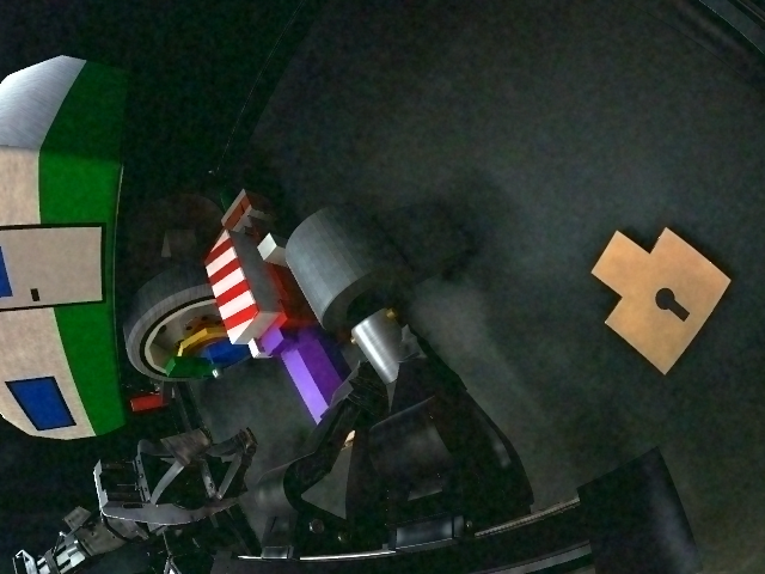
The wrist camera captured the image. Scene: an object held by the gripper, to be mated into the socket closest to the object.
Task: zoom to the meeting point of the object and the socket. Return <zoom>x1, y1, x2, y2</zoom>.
<zoom>280, 240, 440, 400</zoom>
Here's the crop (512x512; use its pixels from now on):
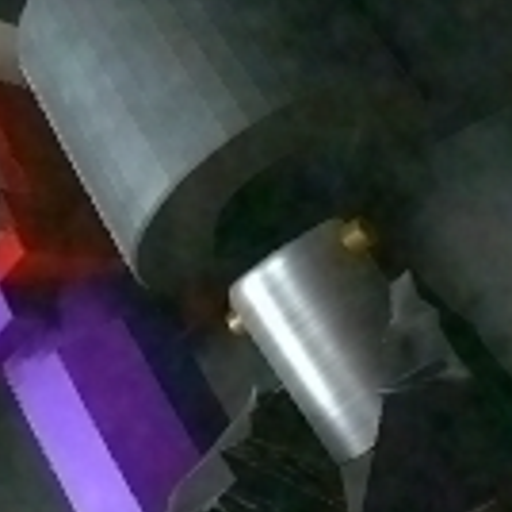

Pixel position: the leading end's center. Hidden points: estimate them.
[283, 254]

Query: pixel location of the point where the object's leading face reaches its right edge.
[341, 215]

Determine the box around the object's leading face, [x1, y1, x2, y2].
[224, 214, 341, 292]

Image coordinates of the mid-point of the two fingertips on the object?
[372, 356]

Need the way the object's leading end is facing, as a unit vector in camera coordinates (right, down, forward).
[-0.55, -0.82, 0.16]

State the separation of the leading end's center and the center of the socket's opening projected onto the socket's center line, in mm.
6

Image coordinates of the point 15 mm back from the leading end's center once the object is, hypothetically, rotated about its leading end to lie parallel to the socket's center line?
[341, 343]

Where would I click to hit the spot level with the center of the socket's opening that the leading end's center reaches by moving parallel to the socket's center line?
[260, 218]

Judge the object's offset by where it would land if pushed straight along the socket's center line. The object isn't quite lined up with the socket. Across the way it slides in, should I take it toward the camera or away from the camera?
toward

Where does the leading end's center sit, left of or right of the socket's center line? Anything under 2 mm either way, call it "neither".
left

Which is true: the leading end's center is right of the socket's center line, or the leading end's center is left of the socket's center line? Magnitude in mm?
5 mm left

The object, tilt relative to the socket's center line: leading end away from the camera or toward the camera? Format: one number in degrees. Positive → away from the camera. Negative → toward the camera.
-15

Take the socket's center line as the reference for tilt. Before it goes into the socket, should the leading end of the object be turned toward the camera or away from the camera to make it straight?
away
